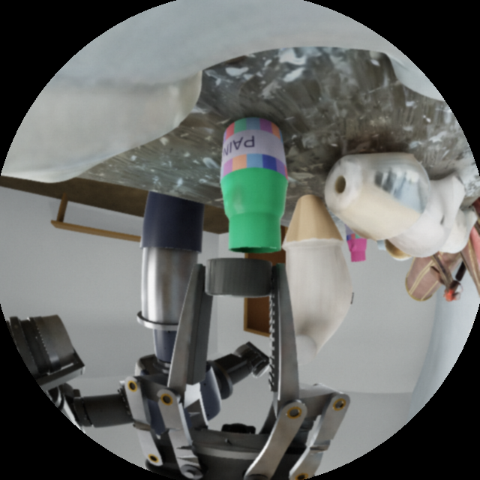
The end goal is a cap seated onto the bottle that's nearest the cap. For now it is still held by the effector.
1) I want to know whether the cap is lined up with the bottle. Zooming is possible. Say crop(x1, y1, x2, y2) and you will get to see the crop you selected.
crop(180, 200, 330, 350)
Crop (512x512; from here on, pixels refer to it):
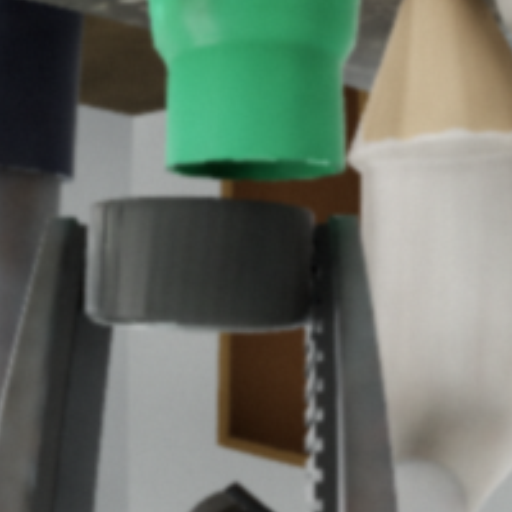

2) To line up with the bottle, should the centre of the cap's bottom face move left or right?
Right

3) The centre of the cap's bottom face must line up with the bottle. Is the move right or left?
Right

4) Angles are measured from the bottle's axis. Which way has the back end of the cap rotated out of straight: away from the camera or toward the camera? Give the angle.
Toward the camera, 4°

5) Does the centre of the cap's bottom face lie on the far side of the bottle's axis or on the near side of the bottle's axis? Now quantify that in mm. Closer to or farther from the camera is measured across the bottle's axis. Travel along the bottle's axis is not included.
Hard to tell from this view: somewhere between 7.0 mm to the near side and 6.0 mm to the far side. A closer look or another angle would help.
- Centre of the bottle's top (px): (255, 171)
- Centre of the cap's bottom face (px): (201, 213)
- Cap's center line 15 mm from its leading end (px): (198, 308)
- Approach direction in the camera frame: [0.01, -0.98, 0.18]
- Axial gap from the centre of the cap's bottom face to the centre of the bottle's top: 6.6 mm
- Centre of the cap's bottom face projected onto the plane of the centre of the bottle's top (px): (202, 172)
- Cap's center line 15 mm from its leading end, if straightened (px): (200, 307)
